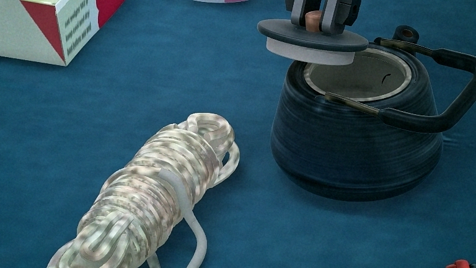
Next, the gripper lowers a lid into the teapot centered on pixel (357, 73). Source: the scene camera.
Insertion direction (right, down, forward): [0.01, 0.85, 0.53]
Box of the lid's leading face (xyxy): [266, 43, 352, 65]
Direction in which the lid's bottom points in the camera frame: [-0.16, 0.96, 0.23]
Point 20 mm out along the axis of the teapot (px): (358, 41)

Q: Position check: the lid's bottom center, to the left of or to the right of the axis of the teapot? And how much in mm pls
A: 27 mm left
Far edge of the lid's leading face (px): (307, 46)

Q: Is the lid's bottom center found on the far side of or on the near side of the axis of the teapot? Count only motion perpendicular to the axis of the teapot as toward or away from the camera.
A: Near side

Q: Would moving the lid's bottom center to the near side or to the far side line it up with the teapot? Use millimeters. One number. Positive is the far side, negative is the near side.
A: 4
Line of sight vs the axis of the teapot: 59.8 degrees
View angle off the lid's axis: 79.5 degrees
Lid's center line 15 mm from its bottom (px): (314, 27)
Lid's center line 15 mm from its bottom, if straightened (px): (309, 30)

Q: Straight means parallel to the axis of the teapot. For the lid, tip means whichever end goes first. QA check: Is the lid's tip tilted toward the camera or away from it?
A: The tip is tilted 19.1° toward the camera.
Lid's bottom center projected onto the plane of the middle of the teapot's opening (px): (309, 75)
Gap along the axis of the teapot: 14 mm
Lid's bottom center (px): (309, 54)

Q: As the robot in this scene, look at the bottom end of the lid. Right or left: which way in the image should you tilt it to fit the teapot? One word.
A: right

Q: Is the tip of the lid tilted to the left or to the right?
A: The tip is tilted to the left.
